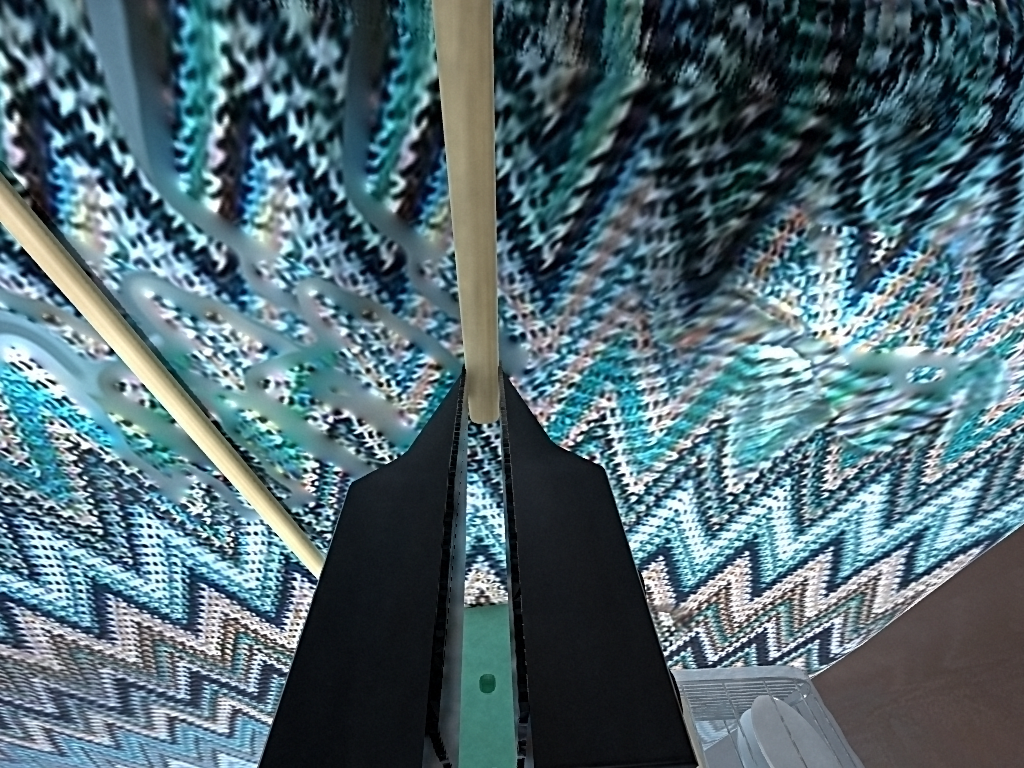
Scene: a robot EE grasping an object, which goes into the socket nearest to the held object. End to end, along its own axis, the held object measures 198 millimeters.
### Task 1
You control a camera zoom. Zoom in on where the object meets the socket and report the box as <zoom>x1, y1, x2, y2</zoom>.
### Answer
<zoom>170, 188, 750, 768</zoom>
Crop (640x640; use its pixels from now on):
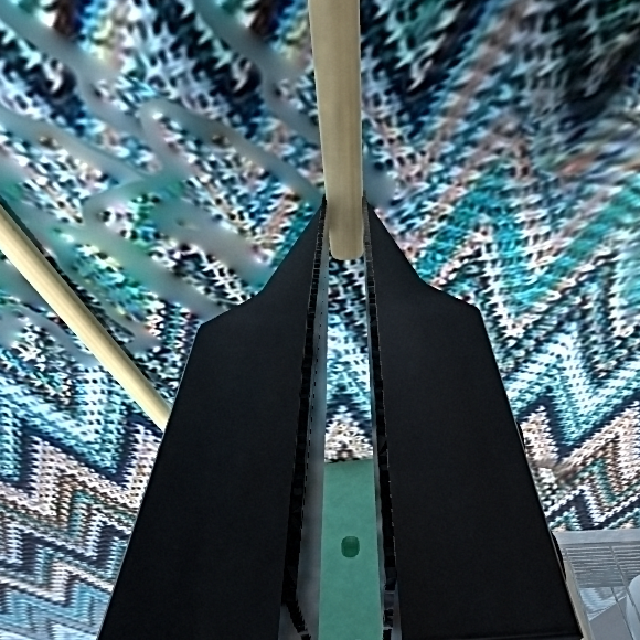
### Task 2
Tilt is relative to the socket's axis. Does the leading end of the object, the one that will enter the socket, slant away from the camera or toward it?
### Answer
away
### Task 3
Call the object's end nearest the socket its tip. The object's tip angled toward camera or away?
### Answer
away
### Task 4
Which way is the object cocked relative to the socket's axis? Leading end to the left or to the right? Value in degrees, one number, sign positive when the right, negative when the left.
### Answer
1
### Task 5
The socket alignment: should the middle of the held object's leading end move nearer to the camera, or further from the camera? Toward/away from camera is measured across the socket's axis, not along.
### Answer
further
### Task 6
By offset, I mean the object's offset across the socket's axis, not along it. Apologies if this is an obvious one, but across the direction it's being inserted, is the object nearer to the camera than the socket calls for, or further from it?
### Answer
nearer
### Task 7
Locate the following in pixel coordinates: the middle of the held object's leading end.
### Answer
[347, 251]
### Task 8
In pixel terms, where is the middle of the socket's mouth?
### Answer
[350, 546]
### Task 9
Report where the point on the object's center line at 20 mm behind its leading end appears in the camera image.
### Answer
[342, 165]
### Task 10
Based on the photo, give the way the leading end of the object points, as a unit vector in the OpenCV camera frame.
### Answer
[-0.01, 0.74, 0.67]
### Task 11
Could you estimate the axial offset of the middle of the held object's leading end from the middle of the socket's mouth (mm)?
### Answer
156 mm
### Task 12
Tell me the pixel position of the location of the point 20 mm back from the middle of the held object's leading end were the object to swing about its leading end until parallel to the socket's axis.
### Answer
[343, 157]
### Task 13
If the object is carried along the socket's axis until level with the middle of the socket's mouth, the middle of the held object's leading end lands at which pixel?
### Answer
[359, 565]
